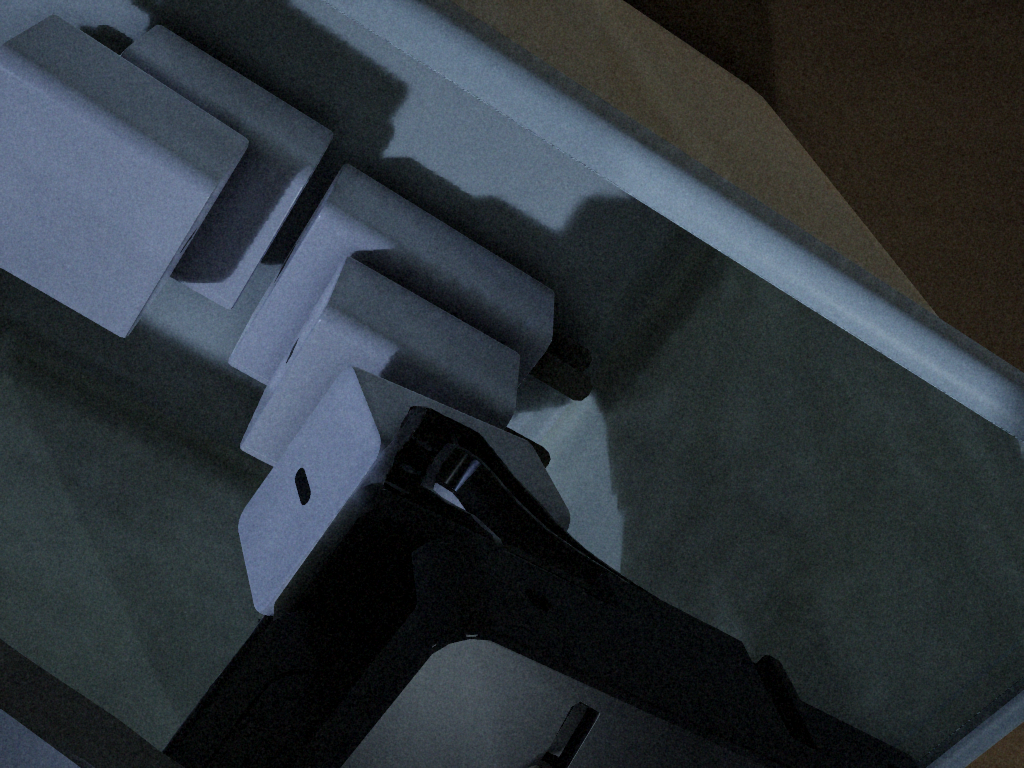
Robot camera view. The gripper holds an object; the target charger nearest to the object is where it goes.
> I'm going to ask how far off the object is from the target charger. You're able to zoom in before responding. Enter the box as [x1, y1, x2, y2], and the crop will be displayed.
[40, 140, 650, 750]
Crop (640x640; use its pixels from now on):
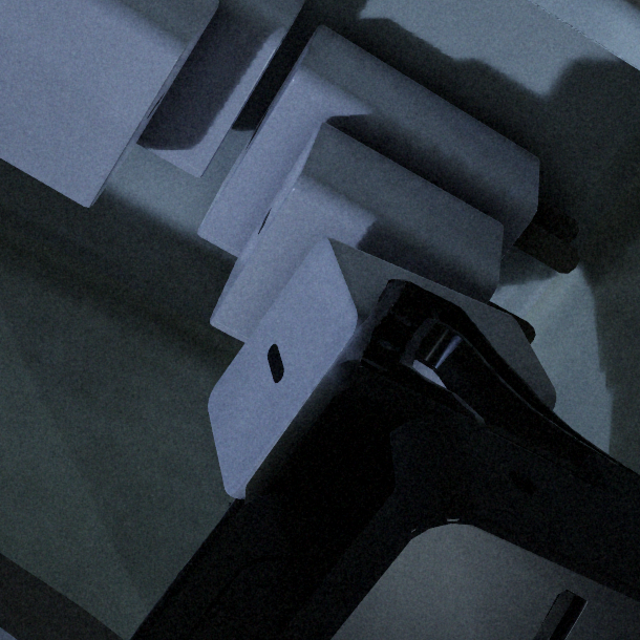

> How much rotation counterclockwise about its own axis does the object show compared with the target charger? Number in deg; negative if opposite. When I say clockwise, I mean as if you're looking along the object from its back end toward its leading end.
-5

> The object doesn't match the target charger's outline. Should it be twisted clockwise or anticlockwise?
anticlockwise

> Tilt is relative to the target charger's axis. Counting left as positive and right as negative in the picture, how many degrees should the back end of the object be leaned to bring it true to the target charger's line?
22°

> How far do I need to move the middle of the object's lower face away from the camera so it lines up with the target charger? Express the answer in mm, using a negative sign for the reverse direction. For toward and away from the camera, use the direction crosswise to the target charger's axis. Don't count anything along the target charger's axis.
1.6

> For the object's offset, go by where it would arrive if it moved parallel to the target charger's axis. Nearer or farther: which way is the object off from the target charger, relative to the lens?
Nearer

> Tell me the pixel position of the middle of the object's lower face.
(362, 352)

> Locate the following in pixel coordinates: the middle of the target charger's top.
(349, 310)

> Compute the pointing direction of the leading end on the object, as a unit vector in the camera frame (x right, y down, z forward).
[-0.32, -0.56, 0.76]

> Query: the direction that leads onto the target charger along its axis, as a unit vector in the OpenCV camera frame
[0.05, -0.52, 0.86]

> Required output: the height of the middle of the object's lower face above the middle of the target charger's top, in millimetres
14.1 mm

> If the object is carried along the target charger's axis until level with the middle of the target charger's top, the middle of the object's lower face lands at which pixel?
(373, 308)

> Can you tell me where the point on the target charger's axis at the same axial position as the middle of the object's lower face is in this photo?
(337, 353)

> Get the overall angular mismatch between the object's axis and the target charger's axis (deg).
22°
